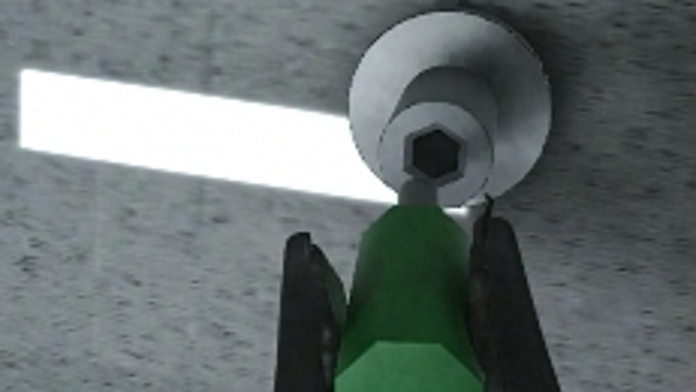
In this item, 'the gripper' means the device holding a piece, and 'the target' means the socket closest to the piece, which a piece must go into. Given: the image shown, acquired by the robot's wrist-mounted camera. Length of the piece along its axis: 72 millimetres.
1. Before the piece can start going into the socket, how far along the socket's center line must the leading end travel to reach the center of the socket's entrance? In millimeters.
11.3 mm

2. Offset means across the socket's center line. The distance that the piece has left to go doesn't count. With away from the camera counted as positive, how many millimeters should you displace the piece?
-2.2 mm

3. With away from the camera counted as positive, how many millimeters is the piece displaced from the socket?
2.2 mm

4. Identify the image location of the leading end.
(418, 183)

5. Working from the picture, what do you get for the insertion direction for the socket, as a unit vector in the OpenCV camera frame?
[0.17, -0.25, 0.95]

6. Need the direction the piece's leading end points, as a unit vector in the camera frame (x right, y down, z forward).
[0.08, -0.27, 0.96]

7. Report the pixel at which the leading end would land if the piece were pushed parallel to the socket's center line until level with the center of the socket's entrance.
(424, 164)

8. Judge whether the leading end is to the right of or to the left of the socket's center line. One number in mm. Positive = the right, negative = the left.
-1.5

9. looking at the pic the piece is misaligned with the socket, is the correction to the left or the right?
to the right

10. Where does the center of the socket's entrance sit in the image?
(435, 156)

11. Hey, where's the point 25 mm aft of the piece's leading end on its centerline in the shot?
(416, 237)

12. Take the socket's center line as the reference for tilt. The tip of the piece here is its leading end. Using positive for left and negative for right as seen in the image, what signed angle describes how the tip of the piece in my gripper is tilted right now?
5°

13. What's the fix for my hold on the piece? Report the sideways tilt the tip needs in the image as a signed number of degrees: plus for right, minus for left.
5°

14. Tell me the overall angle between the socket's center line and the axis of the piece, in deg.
5°
